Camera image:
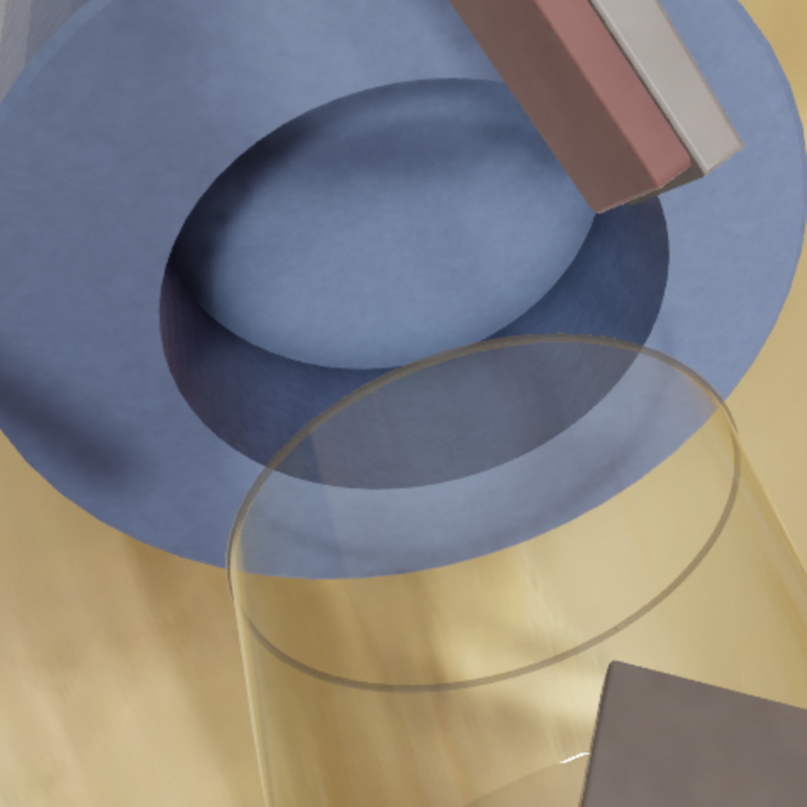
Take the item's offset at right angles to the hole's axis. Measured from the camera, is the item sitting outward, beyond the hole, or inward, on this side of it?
Outward

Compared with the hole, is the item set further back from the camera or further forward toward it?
Further back

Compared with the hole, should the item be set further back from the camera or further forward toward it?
Further forward
